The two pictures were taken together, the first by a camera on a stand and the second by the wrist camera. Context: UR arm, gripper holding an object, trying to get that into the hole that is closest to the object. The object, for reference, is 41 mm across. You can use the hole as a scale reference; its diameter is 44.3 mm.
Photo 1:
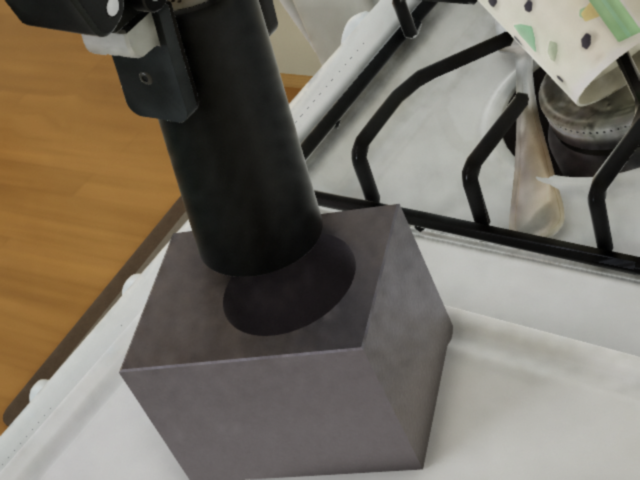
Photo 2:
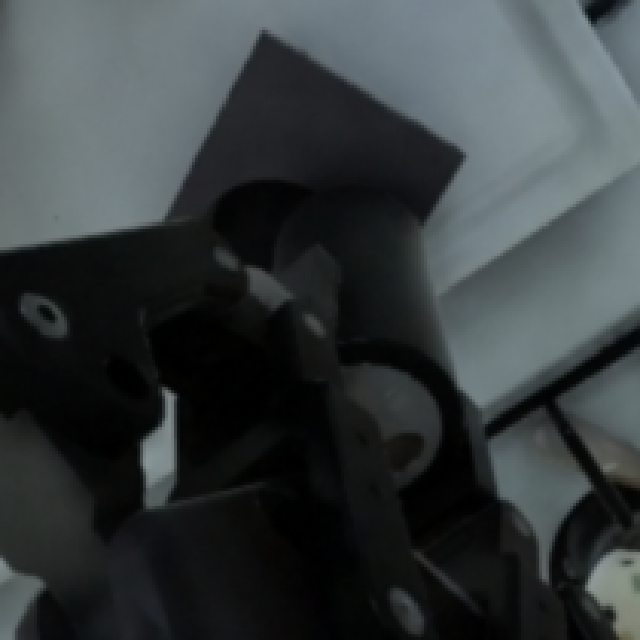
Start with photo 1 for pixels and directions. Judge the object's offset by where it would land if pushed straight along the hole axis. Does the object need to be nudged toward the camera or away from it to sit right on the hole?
Toward it
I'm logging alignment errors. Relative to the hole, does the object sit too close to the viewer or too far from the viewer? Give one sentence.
It sits too far from the viewer.
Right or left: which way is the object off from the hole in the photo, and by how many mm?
Left, 1 mm
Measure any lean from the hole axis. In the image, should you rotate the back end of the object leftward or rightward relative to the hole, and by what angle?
Leftward, 9°
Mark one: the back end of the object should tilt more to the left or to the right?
left
